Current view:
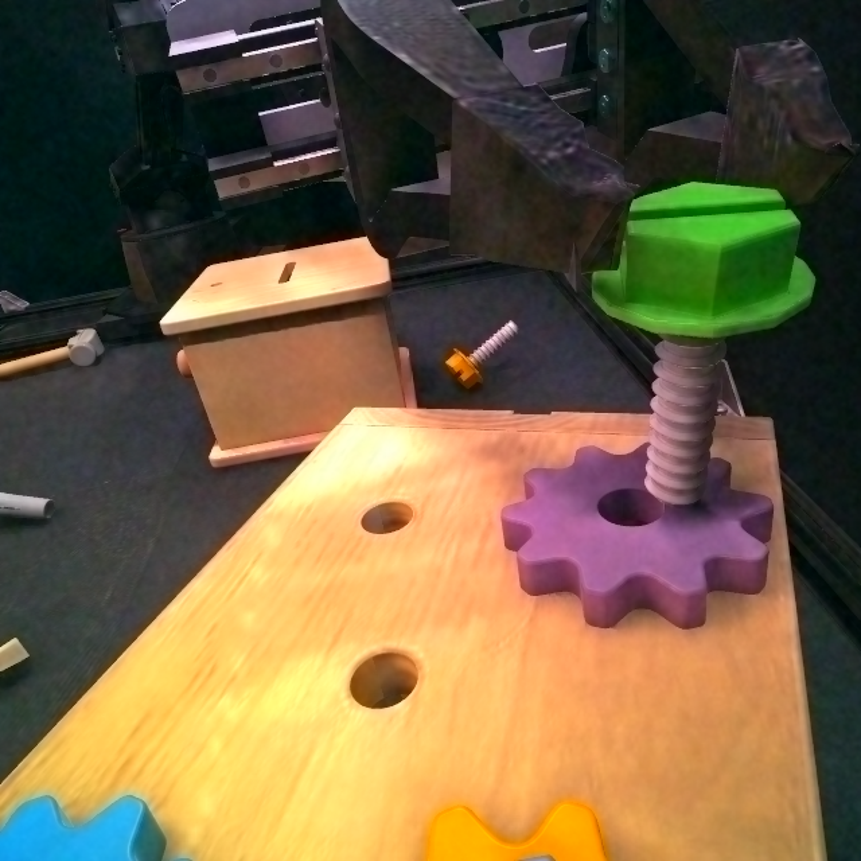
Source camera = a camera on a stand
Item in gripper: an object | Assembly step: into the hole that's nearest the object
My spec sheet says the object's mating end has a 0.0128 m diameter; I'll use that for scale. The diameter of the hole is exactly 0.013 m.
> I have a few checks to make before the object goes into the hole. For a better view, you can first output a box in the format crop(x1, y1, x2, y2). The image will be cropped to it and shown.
crop(460, 240, 790, 570)
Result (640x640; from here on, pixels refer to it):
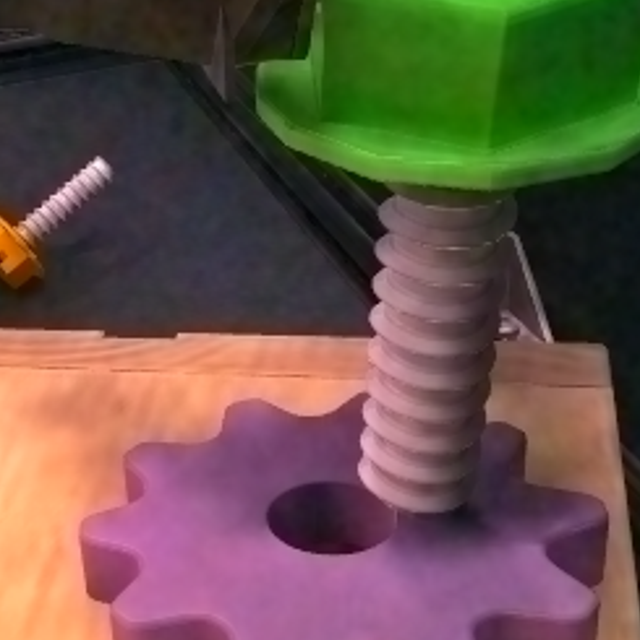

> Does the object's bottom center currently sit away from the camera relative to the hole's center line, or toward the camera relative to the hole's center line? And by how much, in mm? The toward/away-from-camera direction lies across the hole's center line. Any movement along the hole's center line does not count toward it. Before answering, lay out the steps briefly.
Bottom at (410, 486), hole at (331, 516)
Gap along the axis ≈ 1.4 mm
Pushed straight in, it lands at (410, 496)
Its miss has a component of 21.3 px away from the camera
Scale that way ≈ 5.4 px/mm
Offset = 21.3 / 5.4 = 3.9 mm
So: Away, 3.9 mm

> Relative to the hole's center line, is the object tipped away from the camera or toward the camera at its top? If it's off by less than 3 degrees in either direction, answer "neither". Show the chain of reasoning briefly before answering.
If it were straight, the object would be seen about 55° from end-on
It's seen about 48° from end-on
Its top leans 55 - 48 = 7° toward the camera, so its bottom points away from the camera
So: Toward

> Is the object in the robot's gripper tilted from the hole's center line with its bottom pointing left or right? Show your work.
Bottom at (410, 486)
50 mm back along its center line: (458, 52)
If it were straight, that would be at (414, 25)
The difference has a component of 40.6 px right
At about 12.35 px/mm, that's 40.6 / 12.35 = 3.3 mm
Its top leans asin(3.3 / 50) = 4° that way, so its bottom points left
So: Left
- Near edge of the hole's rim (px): (329, 554)
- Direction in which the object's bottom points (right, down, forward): [0.13, 0.79, 0.60]
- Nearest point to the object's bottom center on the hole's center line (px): (330, 505)
